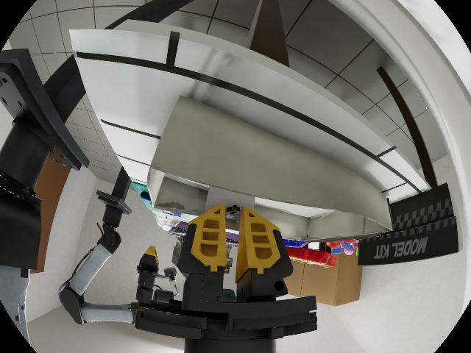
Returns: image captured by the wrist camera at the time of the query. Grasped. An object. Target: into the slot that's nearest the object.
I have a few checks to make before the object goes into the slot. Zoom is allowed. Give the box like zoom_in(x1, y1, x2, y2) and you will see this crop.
zoom_in(170, 170, 270, 270)
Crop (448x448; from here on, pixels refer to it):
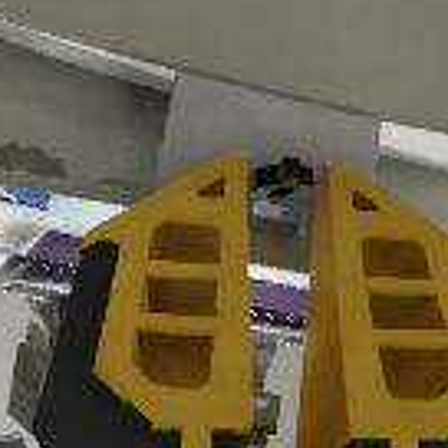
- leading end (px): (271, 195)
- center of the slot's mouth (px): (281, 218)
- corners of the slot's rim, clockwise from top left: (254, 200), (311, 212), (307, 236), (250, 225)
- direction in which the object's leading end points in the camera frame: [-0.18, 0.40, 0.90]
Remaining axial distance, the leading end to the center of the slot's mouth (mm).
Hard to tell from nearly end-on: about 6 to 24 mm. A side view would settle it.
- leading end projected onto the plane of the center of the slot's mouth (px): (265, 203)
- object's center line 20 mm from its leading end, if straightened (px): (287, 173)
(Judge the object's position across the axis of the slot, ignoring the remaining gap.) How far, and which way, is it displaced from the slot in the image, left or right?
3 mm left
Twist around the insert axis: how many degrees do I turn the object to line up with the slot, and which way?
13.3°, clockwise
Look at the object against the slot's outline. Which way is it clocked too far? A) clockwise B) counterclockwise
B
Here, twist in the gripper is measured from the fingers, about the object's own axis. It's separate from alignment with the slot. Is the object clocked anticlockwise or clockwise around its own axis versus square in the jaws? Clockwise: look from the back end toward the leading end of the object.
anticlockwise
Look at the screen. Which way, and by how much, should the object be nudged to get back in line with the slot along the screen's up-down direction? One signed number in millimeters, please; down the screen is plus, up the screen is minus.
+3 mm
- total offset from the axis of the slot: 5 mm
